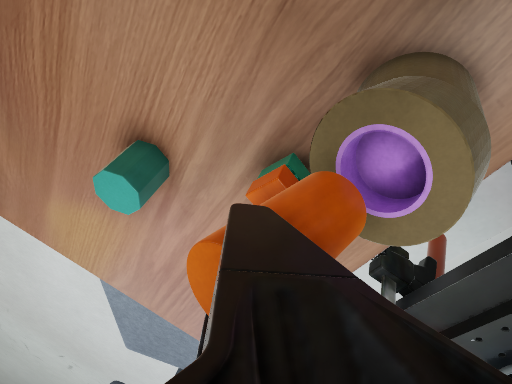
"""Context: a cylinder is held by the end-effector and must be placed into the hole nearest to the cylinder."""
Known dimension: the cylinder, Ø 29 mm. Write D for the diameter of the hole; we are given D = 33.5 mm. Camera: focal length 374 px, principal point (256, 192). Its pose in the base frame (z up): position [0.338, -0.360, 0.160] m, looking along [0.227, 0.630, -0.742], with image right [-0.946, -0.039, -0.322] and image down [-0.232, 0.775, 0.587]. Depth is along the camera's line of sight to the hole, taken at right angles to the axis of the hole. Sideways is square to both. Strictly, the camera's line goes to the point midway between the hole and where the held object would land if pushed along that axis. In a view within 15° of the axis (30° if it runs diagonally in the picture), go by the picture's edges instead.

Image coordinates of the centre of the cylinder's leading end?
(330, 207)
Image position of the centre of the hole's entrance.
(380, 172)
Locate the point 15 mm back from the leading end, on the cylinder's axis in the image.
(310, 222)
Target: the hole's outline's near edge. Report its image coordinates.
(413, 145)
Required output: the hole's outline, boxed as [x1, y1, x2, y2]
[340, 130, 426, 212]
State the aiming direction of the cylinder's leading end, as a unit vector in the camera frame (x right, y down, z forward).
[0.62, -0.34, 0.71]
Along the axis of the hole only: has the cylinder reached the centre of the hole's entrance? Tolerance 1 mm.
no
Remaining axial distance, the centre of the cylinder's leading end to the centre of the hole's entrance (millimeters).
18.9 mm
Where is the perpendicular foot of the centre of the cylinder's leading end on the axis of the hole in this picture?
(359, 189)
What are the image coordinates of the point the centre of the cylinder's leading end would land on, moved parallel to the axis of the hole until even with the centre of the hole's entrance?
(352, 189)
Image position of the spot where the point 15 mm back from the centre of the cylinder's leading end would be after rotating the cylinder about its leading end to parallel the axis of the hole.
(310, 223)
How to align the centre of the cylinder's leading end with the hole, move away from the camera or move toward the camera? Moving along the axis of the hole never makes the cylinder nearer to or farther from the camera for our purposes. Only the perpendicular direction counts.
toward
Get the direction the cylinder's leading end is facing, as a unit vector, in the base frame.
[-0.34, 0.16, -0.93]
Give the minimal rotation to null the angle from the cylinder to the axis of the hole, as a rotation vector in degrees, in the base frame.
[-1, 0, 0]
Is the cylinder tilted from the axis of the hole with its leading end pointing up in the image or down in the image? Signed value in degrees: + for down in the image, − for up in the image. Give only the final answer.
1
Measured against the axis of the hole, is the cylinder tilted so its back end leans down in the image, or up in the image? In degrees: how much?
1 degree up
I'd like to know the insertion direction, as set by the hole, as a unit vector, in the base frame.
[-0.34, 0.15, -0.93]
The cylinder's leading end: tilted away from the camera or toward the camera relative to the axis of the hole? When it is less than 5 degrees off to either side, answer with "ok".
ok
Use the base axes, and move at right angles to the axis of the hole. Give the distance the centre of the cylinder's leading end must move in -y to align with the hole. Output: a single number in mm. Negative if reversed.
11.9
